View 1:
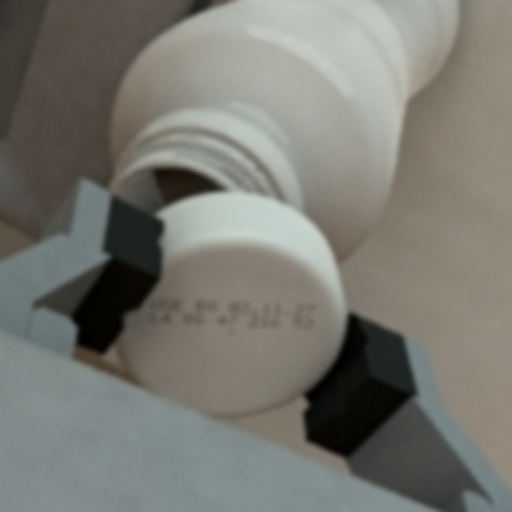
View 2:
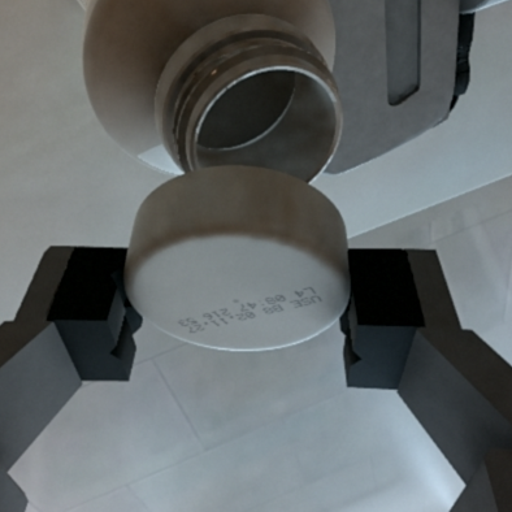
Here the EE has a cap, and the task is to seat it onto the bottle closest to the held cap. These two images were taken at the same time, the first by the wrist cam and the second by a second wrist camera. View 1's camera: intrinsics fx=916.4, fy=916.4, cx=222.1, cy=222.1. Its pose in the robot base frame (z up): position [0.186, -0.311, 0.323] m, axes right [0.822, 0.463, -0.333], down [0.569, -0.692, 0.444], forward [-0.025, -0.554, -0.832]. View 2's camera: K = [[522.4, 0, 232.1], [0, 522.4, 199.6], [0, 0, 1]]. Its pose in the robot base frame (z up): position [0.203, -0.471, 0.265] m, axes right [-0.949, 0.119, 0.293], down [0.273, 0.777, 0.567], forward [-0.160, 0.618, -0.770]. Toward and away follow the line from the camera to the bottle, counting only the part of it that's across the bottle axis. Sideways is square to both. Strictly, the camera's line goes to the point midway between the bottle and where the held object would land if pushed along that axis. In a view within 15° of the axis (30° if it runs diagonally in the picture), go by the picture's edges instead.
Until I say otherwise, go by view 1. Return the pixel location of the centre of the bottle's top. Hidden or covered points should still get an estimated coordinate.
(179, 238)
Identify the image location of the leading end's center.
(225, 288)
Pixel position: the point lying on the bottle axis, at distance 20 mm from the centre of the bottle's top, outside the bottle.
(136, 291)
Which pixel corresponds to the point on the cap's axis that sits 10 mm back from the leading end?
(229, 323)
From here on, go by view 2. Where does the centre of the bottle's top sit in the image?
(269, 141)
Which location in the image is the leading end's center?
(239, 240)
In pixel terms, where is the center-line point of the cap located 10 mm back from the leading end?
(236, 286)
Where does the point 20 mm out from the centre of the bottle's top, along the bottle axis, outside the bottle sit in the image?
(309, 197)
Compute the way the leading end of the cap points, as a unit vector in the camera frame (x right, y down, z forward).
[0.06, -0.73, 0.68]
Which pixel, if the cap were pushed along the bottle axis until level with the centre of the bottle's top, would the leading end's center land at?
(215, 191)
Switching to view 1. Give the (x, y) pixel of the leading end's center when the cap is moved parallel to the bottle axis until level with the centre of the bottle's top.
(253, 245)
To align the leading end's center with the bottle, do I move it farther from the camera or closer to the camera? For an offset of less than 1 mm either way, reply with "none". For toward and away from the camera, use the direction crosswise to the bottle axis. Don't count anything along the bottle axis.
farther
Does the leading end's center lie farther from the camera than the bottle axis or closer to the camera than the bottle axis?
closer
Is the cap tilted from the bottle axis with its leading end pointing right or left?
left
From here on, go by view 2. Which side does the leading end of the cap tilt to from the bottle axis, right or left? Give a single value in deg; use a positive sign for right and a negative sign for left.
23
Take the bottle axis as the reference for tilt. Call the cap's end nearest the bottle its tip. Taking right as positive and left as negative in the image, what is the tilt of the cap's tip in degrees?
23°
